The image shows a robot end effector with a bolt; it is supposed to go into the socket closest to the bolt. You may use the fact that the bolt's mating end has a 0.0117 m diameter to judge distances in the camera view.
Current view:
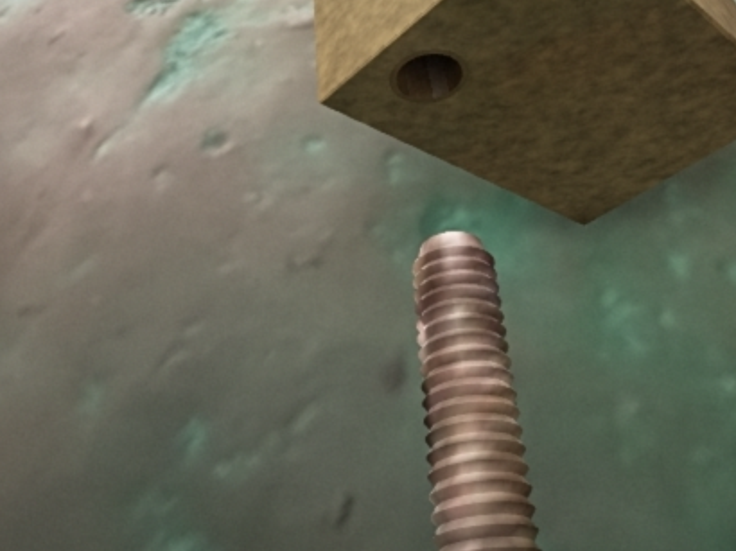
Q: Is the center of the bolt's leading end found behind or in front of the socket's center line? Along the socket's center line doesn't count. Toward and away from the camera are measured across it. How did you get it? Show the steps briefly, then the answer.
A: Leading end at (451, 247), socket at (429, 77)
Gap along the axis ≈ 36.0 mm
Pushed straight in, it lands at (417, 65)
Its miss has a component of 13.7 px toward the viewer
Scale that way ≈ 3.62 px/mm
Offset = 13.7 / 3.62 = 3.8 mm
So: in front
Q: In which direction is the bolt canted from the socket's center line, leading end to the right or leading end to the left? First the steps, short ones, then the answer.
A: Leading end at (451, 247)
30 mm back along its center line: (480, 492)
If it were straight, that would be at (496, 490)
The difference has a component of 15.8 px to the left
At about 8.82 px/mm, that's 15.8 / 8.82 = 1.8 mm
Its tail end leans asin(1.8 / 30) = 3° that way, so its leading end points to the right
So: right
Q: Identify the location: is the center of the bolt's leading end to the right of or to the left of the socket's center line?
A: left
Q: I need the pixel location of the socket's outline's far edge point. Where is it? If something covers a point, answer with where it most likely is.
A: (433, 98)
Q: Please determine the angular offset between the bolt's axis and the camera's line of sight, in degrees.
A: 62
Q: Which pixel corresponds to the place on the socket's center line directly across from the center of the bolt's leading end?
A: (465, 257)
